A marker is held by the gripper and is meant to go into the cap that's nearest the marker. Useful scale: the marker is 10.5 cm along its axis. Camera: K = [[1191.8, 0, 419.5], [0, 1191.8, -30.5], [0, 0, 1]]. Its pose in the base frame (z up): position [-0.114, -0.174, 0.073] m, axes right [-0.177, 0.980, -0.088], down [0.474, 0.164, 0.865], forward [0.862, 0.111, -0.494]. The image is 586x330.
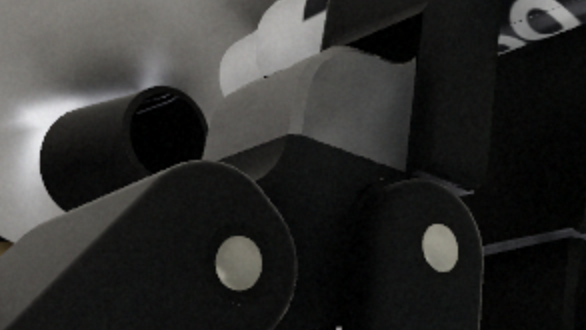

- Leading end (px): [256, 80]
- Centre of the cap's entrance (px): [168, 135]
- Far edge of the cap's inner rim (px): [201, 122]
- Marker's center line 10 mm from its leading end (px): [297, 61]
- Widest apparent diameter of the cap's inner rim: 87 px
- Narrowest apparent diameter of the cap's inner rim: 73 px
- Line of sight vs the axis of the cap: 35.3°
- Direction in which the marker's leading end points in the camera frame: [-0.65, 0.31, 0.70]
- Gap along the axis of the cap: 24 mm
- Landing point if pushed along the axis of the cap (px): [162, 117]
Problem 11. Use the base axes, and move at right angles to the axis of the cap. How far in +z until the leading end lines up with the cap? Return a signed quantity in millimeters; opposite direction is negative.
2
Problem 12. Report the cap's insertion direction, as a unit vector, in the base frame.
[0.83, -0.56, -0.01]
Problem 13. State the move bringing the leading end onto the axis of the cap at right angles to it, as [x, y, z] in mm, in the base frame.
[1.0, 1.4, 2.4]
